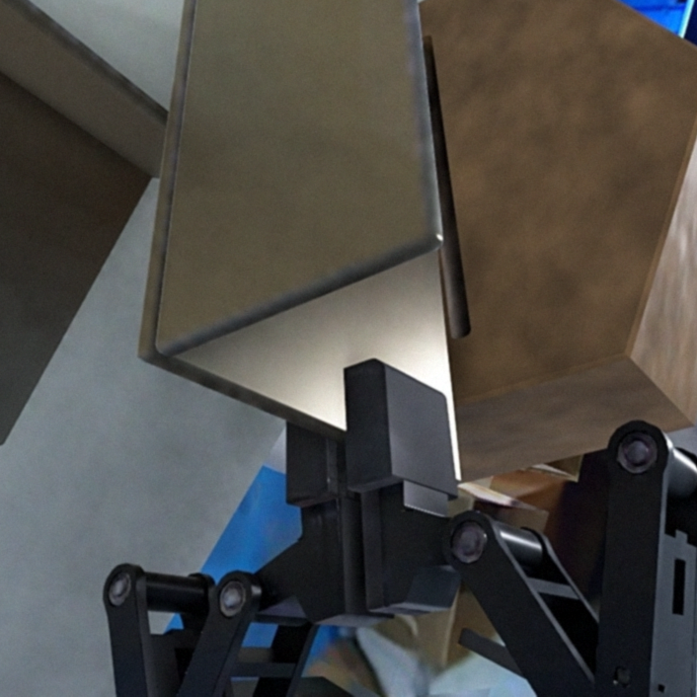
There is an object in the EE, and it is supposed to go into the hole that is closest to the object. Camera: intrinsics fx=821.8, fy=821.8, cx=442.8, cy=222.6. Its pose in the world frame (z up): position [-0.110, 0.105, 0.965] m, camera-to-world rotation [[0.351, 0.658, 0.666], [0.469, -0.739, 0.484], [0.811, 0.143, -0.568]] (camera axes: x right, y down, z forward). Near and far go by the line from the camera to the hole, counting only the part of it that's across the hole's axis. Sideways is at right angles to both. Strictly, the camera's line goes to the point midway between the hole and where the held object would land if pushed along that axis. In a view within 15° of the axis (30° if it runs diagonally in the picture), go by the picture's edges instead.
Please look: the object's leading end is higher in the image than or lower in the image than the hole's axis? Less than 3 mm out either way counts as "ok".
lower
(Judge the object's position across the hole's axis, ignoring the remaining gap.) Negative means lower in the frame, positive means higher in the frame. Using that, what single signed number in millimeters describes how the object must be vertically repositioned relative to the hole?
+19.3 mm
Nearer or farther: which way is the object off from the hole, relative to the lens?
Nearer
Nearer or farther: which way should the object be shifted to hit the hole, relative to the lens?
Farther
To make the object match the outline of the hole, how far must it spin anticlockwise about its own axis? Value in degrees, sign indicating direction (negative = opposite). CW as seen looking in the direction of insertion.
0
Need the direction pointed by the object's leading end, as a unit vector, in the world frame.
[0.96, 0.27, 0.07]
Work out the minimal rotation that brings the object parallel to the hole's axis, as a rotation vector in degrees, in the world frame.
[-1, 4, 0]
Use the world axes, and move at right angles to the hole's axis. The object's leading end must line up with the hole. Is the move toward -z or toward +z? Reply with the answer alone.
-z
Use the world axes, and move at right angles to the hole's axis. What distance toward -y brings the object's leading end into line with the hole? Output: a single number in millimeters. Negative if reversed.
-26.3
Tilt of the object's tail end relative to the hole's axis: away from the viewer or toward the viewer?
away
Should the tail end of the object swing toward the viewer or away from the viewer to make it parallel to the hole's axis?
toward
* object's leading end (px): (436,289)
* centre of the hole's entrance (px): (440,169)
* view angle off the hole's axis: 42°
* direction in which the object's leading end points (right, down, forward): [0.52, 0.45, 0.73]
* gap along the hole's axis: 2.0 mm
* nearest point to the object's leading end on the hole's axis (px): (436,165)
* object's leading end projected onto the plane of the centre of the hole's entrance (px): (441,293)
